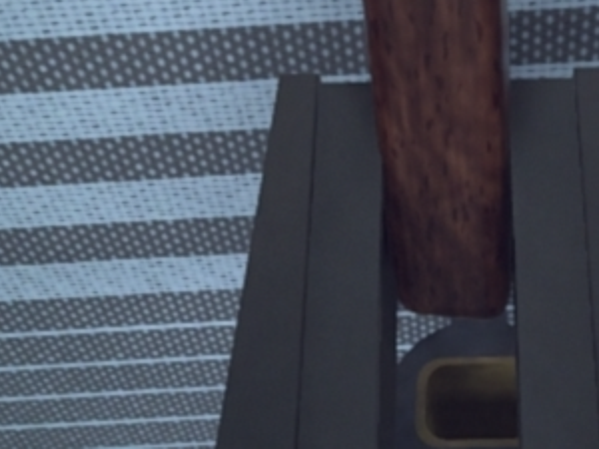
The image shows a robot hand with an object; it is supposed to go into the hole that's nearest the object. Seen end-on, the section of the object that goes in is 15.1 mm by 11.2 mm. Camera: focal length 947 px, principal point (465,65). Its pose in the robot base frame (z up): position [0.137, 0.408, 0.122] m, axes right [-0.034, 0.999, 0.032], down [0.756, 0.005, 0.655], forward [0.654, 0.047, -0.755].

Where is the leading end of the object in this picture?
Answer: (456,297)

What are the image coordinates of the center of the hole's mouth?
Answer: (479,400)

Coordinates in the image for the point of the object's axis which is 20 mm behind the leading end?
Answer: (449,187)

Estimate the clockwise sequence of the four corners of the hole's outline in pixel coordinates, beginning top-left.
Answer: (426,364), (531,362), (535,438), (424,440)

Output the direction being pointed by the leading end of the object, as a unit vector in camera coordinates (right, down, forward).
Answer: [0.04, 0.81, 0.59]

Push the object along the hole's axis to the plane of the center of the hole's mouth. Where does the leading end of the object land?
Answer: (465,400)

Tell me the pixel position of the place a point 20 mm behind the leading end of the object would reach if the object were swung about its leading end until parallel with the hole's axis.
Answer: (448,197)

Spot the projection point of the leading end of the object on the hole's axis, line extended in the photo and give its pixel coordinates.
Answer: (473,297)

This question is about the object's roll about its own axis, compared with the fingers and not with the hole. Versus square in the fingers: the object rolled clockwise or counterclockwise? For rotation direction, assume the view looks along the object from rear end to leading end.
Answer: Clockwise

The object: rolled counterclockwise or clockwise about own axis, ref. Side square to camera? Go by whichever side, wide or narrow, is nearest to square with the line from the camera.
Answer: Clockwise

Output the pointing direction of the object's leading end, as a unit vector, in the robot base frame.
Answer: [0.99, 0.07, 0.08]

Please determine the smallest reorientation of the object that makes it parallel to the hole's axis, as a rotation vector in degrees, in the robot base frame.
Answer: [0, 5, 0]

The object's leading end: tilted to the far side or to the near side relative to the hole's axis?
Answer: Near side

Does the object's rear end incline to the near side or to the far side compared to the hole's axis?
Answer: Far side

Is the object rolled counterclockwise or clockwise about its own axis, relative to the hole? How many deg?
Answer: 8° clockwise

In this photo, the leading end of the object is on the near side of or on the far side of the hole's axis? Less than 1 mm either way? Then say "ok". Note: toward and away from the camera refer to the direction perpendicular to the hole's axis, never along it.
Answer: ok

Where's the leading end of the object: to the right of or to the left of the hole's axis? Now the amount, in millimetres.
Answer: 2.2 mm left

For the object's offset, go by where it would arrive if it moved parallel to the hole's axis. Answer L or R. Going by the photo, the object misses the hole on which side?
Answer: L
